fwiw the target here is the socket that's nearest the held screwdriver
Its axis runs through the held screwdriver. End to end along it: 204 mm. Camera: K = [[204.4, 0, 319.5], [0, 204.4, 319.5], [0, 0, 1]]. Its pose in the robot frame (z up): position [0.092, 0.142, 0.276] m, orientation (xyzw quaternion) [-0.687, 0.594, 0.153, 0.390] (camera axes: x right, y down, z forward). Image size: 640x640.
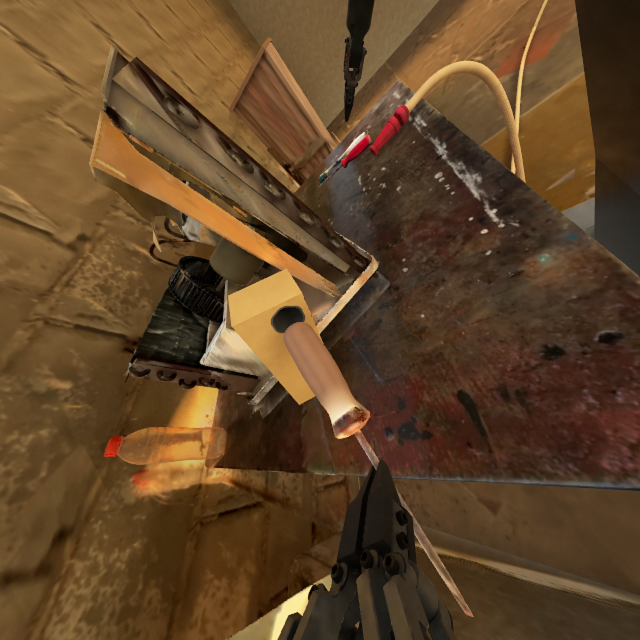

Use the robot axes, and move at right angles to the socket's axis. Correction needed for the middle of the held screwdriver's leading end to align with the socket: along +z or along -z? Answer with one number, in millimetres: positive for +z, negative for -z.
0.3

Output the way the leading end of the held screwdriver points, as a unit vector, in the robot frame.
[0.66, 0.69, 0.30]

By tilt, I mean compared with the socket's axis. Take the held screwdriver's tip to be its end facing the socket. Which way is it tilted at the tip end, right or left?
left

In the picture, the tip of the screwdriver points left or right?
left

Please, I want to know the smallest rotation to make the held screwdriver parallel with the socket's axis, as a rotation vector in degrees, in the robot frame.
[-13, 11, 4]

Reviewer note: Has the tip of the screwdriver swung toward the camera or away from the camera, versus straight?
The tip has swung 16.8° toward the camera.

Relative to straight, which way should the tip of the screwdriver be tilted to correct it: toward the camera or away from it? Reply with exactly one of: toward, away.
away

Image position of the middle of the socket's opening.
(288, 319)

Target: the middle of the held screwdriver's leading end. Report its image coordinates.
(294, 328)

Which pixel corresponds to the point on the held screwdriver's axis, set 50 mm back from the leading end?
(320, 370)

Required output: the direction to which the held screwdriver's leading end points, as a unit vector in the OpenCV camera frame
[-0.52, -0.72, 0.47]

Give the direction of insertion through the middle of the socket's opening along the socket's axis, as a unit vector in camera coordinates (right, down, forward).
[-0.38, -0.59, 0.71]

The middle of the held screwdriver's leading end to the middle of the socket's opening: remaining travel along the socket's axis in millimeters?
16.4 mm

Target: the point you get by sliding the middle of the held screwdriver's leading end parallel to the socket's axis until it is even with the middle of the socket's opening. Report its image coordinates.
(289, 318)

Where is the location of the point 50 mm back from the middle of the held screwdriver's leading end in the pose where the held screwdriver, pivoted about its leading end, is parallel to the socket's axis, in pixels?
(311, 366)

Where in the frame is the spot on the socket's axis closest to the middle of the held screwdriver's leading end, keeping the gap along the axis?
(292, 329)
